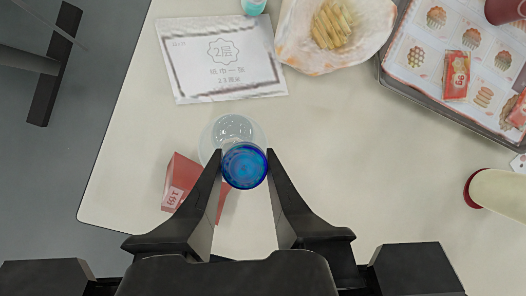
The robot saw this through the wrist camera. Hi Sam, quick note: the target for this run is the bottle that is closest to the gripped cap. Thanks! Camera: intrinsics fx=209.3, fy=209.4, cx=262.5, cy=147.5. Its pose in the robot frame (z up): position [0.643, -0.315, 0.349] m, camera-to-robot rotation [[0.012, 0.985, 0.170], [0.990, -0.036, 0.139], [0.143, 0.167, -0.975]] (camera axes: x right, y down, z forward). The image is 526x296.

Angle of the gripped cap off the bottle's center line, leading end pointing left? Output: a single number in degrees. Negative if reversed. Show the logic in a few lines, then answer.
Leading end at [244, 162]
10 mm back along its center line: [244, 166]
If it were straight, that would be at [245, 166]
The difference has a component of 0.9 px left
At about 1.45 px/mm, that's 0.9 / 1.45 = 0.6 mm
Its rear end leans asin(0.6 / 10) = 3° that way, so its leading end points right
=> -3
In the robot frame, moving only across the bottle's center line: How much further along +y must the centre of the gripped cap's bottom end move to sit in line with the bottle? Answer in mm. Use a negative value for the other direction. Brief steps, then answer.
Move right ≈ -7.3 mm, along [0.01, 1.00, 0.00]
Move toward the bottom of the picture ≈ -3.6 mm, along [1.00, -0.01, 0.00]
y: -7.3 × 1.0 + -3.6 × -0.01 = -7.3 mm
=> -7.3
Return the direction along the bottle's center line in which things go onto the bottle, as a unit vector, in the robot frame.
[0.00, 0.00, -1.00]
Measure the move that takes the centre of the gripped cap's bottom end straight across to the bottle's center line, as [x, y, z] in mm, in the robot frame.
[-3.7, -7.3, 0.0]
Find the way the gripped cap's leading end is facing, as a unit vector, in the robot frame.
[0.00, 0.06, -1.00]
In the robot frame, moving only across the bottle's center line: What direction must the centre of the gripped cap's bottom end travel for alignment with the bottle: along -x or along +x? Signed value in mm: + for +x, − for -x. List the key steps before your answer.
Move right ≈ -7.3 mm, along [0.01, 1.00, 0.00]
Move toward the bottom of the picture ≈ -3.6 mm, along [1.00, -0.01, 0.00]
x: -7.3 × 0.01 + -3.6 × 1.0 = -3.7 mm
=> -3.7
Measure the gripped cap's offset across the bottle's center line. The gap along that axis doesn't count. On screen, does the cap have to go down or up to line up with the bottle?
Up
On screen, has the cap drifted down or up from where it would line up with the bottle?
Down
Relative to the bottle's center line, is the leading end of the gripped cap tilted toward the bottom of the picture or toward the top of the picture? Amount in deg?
0°
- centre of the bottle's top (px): [234, 156]
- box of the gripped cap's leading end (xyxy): [222, 141, 266, 183]
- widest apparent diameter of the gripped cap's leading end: 44 px
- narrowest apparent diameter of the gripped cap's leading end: 42 px
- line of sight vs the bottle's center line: 12°
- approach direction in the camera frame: [-0.14, -0.17, 0.98]
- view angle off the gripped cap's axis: 14°
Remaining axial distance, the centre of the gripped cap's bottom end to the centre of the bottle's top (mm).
Hard to tell when looking along the axis: about 2 to 19 mm. A look from the side would help.
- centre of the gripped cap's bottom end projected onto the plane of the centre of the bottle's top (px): [244, 160]
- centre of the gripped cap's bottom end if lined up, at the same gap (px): [234, 158]
